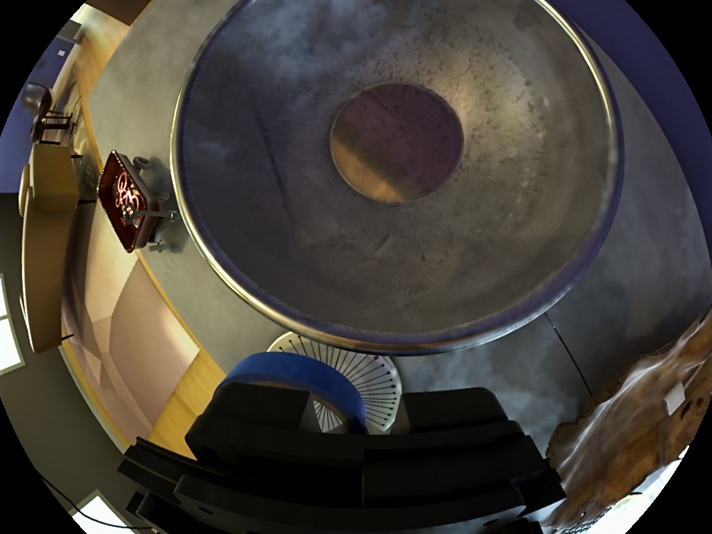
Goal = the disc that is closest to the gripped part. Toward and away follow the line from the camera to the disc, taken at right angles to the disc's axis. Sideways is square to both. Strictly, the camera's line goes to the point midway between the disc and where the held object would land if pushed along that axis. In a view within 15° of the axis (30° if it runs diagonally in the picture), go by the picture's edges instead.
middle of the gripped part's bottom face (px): (291, 414)
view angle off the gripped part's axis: 44 deg
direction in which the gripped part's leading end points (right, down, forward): [0.02, -0.15, 0.99]
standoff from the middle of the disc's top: 25 mm
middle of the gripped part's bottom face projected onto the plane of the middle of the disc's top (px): (305, 394)

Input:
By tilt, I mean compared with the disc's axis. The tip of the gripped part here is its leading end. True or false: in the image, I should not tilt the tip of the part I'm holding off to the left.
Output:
True

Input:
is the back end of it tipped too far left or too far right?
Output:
right

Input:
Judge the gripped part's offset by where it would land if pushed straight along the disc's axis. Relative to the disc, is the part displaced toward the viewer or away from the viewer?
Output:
Away from the viewer

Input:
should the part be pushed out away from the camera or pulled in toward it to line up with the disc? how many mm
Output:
pulled in toward the camera, 10 mm
